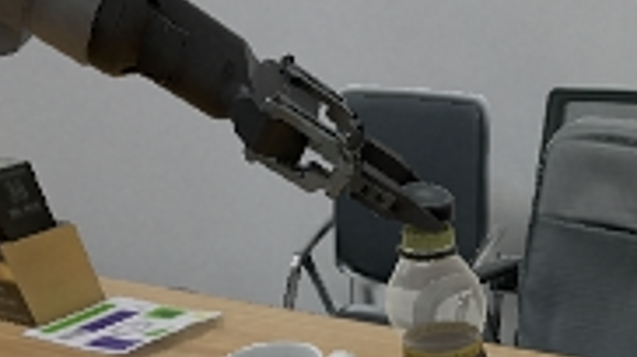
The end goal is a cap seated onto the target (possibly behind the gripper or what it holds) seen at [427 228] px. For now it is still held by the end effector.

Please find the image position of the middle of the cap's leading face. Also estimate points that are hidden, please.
[424, 213]

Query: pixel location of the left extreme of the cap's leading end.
[394, 211]

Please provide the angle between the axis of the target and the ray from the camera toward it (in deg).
74 degrees

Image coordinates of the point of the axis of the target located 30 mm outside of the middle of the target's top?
[420, 181]

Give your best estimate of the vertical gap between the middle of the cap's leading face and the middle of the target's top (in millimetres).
10.1 mm

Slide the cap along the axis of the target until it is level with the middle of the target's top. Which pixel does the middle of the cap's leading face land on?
[427, 228]

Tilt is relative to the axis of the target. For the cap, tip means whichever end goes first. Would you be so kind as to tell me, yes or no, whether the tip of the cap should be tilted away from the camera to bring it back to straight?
No

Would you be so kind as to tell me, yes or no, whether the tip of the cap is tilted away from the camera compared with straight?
Yes
